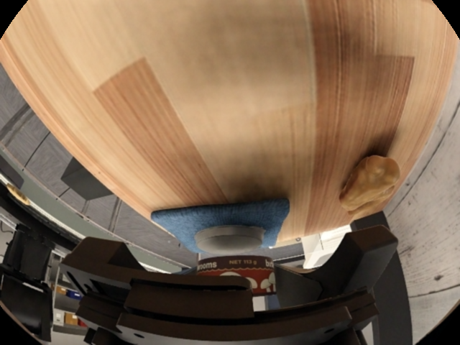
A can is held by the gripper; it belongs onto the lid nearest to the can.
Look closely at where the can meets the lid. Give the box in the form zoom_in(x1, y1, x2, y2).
zoom_in(160, 150, 330, 320)
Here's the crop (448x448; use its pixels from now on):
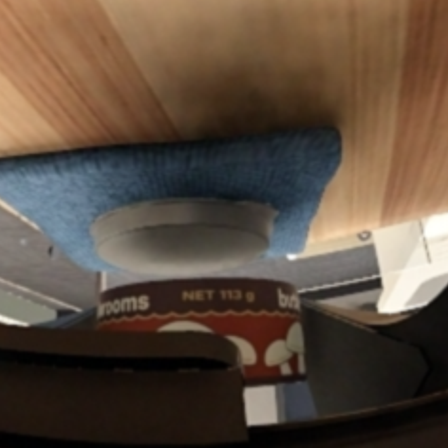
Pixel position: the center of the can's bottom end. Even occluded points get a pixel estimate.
(198, 300)
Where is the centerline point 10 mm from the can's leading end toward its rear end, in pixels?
(199, 329)
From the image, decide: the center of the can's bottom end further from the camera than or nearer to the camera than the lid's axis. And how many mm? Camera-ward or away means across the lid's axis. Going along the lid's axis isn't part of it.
Hard to tell from this view: somewhere between 15.0 mm nearer and 4.0 mm nearer. A closer look or another angle would help.
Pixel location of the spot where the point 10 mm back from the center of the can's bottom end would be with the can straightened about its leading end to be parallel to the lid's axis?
(199, 329)
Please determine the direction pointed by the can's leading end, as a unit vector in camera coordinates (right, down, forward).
[-0.02, -0.77, 0.64]
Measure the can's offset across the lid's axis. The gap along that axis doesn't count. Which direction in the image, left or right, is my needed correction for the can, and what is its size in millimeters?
Left, 4.7 mm
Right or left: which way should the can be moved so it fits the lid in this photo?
left
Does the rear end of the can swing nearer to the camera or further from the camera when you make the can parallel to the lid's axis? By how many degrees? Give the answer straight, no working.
0.2° nearer
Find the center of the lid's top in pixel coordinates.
(182, 254)
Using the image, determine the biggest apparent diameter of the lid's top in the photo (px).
176
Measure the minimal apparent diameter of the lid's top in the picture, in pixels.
50
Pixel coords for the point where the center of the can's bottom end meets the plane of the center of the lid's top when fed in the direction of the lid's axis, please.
(195, 248)
